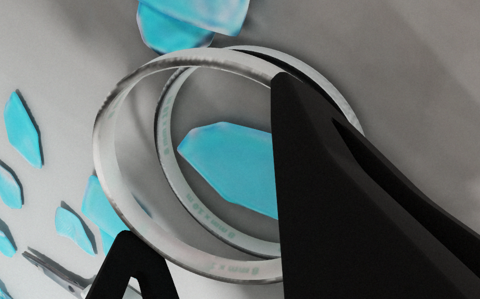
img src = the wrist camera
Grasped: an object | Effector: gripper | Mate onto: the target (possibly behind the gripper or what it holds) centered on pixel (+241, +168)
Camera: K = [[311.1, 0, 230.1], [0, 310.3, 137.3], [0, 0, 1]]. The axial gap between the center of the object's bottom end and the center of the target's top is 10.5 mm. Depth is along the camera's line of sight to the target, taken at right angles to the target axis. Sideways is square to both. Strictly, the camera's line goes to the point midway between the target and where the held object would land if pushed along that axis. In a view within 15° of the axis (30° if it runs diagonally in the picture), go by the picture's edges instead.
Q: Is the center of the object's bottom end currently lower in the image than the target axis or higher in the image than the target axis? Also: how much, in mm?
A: Higher, 3.4 mm

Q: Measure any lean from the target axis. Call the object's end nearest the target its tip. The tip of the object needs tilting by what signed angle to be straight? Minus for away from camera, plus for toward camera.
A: +6°

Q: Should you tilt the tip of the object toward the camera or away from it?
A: toward

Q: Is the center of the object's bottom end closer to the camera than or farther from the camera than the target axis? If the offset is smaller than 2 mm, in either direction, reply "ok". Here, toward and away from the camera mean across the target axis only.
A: ok

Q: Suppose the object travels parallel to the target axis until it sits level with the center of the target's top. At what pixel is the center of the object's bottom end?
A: [234, 161]

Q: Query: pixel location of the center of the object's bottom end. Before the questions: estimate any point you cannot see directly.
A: [218, 175]

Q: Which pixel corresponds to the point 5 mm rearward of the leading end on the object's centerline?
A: [213, 185]

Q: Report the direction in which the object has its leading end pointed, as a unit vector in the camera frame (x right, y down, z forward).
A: [0.29, -0.48, 0.83]

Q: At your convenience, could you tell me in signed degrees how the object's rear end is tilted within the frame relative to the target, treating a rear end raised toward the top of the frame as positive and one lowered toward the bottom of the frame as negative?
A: -12°

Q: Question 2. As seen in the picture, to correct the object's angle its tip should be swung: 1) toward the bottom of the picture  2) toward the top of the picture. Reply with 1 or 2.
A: 1

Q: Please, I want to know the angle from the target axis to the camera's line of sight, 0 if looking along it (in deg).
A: 42°
